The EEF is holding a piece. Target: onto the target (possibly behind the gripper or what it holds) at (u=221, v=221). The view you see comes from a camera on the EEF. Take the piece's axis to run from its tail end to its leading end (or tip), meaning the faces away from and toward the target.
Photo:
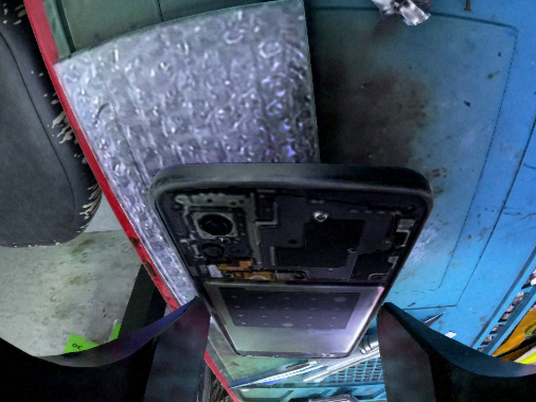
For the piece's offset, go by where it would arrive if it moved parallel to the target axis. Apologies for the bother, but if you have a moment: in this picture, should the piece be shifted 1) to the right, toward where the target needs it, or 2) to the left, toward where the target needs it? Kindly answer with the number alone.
2
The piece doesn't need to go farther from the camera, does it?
No, it doesn't.
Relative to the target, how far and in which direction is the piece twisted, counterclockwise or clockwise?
It's twisted 7° clockwise.
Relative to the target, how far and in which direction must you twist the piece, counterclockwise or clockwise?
Twist it 7° counterclockwise.
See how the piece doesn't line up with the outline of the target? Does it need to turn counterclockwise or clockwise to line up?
counterclockwise
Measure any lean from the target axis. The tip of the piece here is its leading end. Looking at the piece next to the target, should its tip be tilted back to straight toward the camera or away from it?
Its tip should be tilted back away from the camera.
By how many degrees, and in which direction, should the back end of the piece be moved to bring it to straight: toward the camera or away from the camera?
10°, toward the camera
